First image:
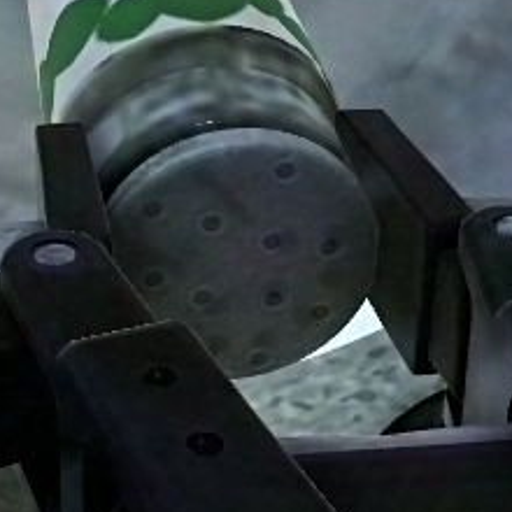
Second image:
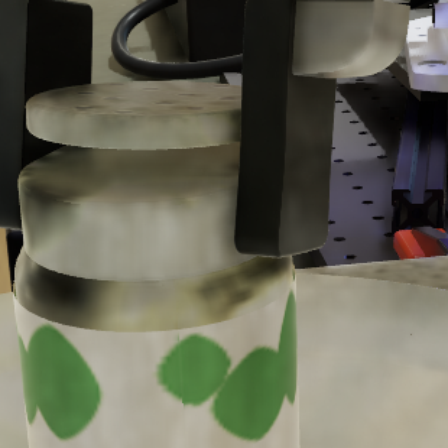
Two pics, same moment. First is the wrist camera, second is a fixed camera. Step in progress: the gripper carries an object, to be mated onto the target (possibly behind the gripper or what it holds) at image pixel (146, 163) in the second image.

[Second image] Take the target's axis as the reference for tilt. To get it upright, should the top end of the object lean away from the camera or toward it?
toward
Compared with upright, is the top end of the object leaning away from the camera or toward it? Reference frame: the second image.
away
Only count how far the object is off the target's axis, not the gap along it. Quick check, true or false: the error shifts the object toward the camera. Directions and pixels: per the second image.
False
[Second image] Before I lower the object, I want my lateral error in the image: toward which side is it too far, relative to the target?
The right.
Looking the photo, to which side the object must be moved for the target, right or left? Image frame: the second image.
Left
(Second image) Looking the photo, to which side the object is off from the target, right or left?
Right
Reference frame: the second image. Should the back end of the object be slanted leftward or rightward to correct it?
It should be slanted leftward.
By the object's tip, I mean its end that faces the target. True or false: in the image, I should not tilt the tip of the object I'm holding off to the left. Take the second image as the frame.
True
